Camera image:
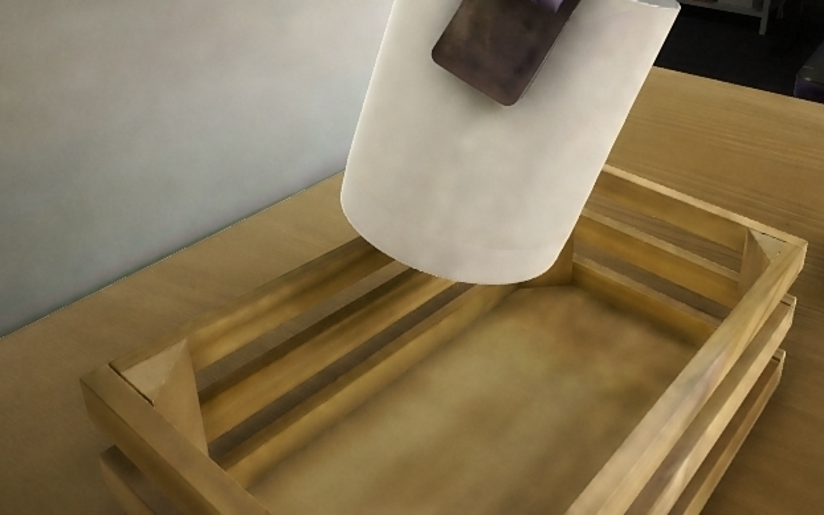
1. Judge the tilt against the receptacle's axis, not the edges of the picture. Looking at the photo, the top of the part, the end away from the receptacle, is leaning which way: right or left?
right
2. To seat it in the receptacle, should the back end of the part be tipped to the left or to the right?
left
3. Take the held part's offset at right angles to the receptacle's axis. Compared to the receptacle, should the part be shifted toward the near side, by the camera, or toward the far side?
Toward the near side, 24 mm.
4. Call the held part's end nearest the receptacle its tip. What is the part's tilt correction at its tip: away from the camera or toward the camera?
The tip needs 2° away from the camera.
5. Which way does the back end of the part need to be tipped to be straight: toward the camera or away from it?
The back end needs to be tipped toward the camera.
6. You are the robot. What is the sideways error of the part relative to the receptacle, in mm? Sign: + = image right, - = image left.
-17 mm
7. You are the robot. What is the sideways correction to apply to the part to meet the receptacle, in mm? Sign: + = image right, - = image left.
+17 mm
